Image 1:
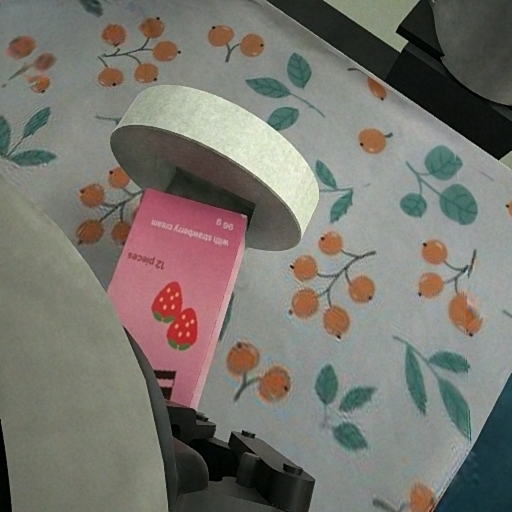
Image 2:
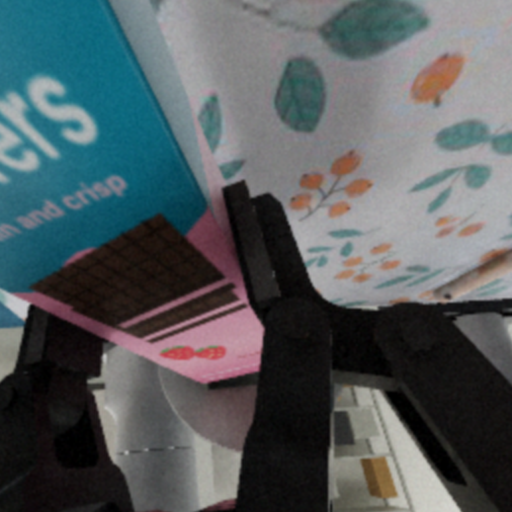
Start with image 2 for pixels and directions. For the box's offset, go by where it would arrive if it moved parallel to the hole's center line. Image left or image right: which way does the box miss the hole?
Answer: Image left

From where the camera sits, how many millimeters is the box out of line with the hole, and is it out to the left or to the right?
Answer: 2 mm, to the left

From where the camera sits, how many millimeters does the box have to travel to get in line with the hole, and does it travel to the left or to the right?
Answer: 2 mm, to the right

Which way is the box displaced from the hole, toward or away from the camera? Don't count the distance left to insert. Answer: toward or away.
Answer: away

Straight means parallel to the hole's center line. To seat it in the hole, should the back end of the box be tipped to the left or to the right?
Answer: right

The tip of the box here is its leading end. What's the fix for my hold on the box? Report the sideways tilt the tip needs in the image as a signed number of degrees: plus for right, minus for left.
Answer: -9.1°

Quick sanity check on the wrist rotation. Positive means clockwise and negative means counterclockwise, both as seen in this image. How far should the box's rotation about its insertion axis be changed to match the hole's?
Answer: 4.6°

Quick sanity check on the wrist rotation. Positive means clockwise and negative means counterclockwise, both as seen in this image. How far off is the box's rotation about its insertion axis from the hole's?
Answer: -4.6°

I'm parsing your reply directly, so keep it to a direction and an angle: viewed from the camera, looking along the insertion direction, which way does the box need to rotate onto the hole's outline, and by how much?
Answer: clockwise 4.6°
